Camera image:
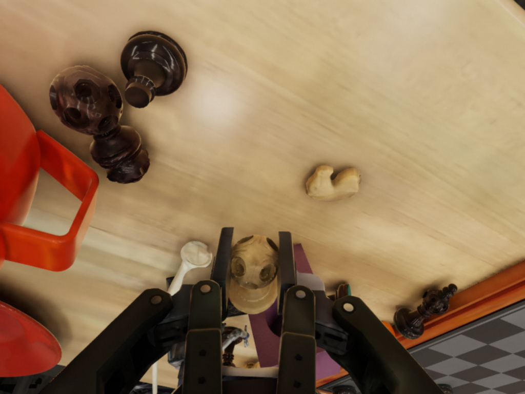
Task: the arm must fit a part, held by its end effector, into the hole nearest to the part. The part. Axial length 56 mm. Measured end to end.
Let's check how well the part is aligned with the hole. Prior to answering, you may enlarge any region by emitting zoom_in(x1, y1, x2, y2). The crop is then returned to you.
zoom_in(140, 160, 330, 350)
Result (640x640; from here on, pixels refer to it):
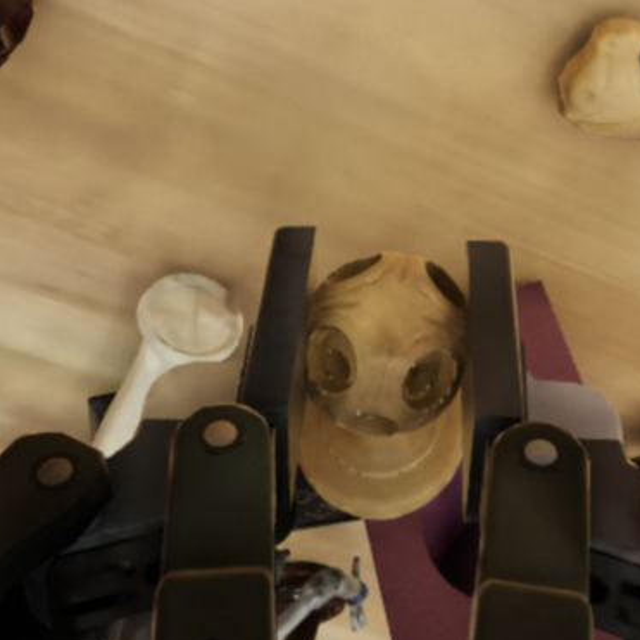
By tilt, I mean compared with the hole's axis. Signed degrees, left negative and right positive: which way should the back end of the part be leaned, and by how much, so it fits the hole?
-7°
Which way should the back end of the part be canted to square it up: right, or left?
It should be canted left.
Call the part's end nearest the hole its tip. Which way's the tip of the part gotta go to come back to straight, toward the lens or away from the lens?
Toward
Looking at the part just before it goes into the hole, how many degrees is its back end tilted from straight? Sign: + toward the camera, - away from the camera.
+14°
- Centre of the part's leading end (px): (381, 433)
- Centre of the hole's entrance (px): (507, 518)
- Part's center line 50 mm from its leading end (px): (389, 327)
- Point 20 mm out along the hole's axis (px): (501, 468)
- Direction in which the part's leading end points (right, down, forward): [-0.05, 0.52, 0.85]
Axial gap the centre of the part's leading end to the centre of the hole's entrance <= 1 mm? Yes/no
No
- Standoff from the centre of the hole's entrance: 36.1 mm
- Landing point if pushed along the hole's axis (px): (404, 527)
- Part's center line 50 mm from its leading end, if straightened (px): (338, 261)
